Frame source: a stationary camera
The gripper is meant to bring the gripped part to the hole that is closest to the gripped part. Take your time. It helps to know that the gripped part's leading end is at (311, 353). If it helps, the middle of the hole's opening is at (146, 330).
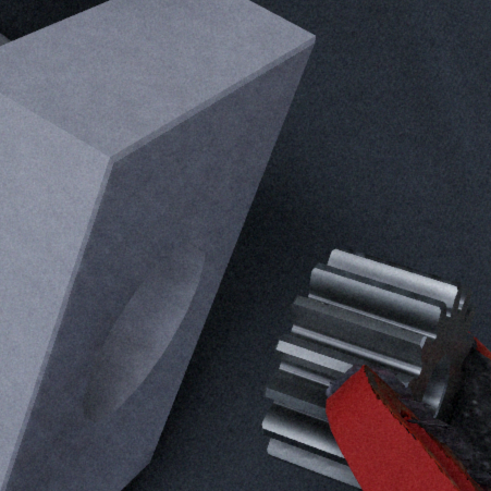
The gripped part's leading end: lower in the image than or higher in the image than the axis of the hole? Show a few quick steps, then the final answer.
Leading end at (311, 353), hole at (146, 330)
Gap along the axis ≈ 38.2 mm
Pushed straight in, it lands at (146, 254)
Its miss has a component of 65.5 px toward the top of the picture
Scale that way ≈ 4.89 px/mm
Offset = 65.5 / 4.89 = 13.4 mm
=> higher
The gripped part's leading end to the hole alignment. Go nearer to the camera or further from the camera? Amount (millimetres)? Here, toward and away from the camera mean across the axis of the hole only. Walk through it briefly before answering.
Leading end at (311, 353), hole at (146, 330)
Gap along the axis ≈ 38.2 mm
Pushed straight in, it lands at (146, 254)
Its miss has a component of 39.1 px nearer to the camera
Scale that way ≈ 1.36 px/mm
Offset = 39.1 / 1.36 = 28.8 mm
=> further, 28.8 mm
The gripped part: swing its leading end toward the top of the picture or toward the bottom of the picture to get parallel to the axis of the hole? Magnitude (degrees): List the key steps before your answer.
Leading end at (311, 353)
20 mm back along its center line: (409, 386)
If it were straight, that would be at (402, 407)
The difference has a component of 21.0 px toward the top of the picture
At about 5.39 px/mm, that's 21.0 / 5.39 = 3.9 mm
Its back end leans asin(3.9 / 20) = 11° that way, so its leading end points toward the bottom of the picture
=> up, 11°
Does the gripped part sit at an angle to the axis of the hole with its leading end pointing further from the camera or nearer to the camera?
further
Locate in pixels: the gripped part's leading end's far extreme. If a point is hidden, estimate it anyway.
(340, 369)
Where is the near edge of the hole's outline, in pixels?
(118, 316)
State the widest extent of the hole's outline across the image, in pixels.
213 px
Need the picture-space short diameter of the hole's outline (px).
56 px
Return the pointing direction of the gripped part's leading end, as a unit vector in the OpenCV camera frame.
[-0.89, -0.27, 0.38]
